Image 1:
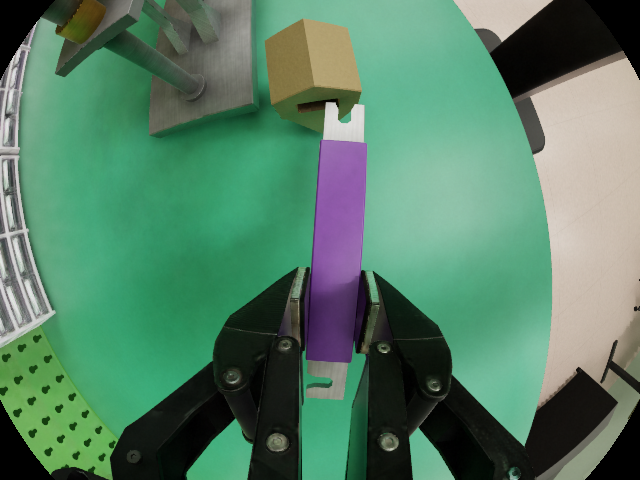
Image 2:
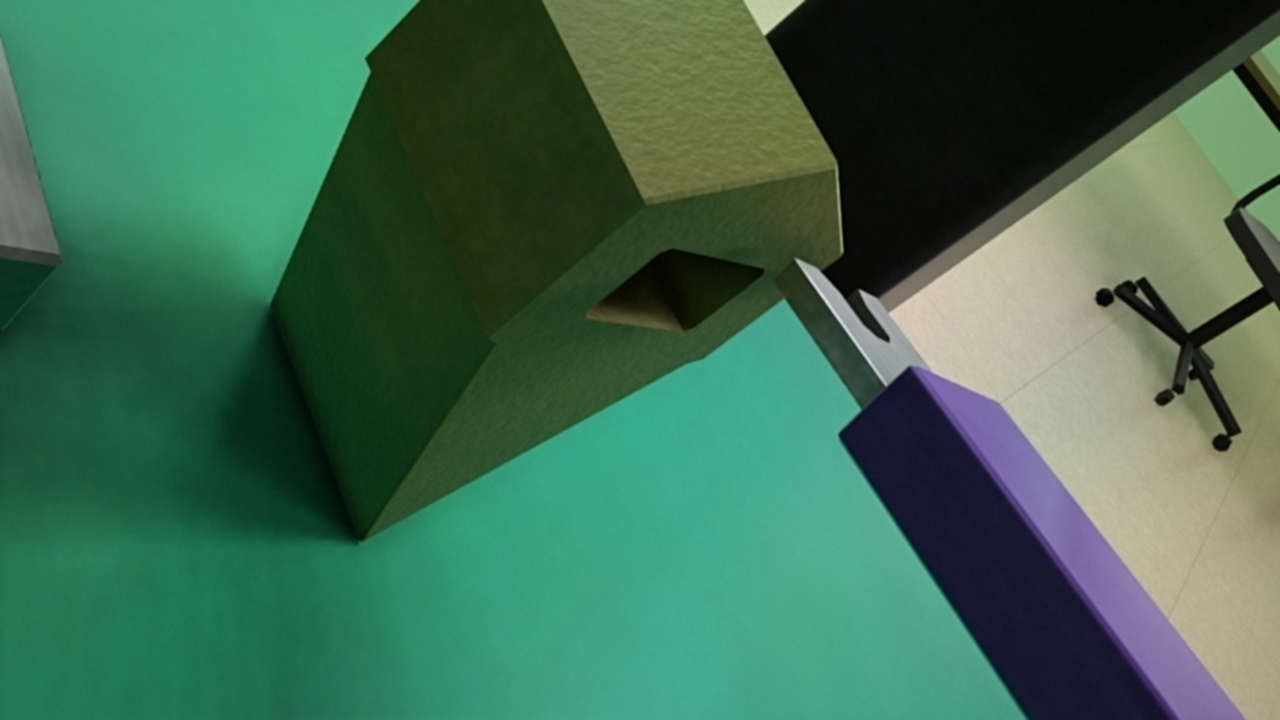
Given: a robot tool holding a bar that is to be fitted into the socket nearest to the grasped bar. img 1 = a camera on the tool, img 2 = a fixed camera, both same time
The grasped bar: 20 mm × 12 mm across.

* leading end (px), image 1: [344, 105]
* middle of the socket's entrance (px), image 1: [318, 105]
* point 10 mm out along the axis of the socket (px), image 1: [320, 123]
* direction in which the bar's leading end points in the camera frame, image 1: [0.07, -1.00, 0.00]
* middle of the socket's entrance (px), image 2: [678, 293]
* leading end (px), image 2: [825, 289]
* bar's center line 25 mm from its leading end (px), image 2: [935, 441]
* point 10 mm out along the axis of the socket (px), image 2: [714, 364]
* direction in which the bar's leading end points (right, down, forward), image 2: [-0.41, -0.70, 0.59]
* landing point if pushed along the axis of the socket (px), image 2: [804, 249]
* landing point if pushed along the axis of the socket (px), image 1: [342, 94]

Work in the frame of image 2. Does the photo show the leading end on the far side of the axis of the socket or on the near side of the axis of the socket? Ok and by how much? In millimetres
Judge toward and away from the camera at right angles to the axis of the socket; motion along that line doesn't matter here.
6.5 mm to the far side

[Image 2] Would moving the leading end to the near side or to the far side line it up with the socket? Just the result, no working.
near side

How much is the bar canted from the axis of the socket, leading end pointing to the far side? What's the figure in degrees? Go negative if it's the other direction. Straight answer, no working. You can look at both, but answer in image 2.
15

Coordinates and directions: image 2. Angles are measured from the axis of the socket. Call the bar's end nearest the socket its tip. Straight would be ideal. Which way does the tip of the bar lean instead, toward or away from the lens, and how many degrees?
Away from the lens, 15°

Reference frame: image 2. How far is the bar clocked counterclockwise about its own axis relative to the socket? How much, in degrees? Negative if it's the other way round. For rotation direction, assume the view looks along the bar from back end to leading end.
-1

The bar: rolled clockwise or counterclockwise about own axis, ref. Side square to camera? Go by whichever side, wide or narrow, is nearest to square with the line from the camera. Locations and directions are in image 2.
counterclockwise

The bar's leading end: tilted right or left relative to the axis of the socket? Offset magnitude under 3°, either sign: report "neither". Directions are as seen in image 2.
left

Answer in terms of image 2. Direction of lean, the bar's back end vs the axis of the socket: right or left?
right

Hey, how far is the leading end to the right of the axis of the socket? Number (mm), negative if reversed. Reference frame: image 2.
15.7

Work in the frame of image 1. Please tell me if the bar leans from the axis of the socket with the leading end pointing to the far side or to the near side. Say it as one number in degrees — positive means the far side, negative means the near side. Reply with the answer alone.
11
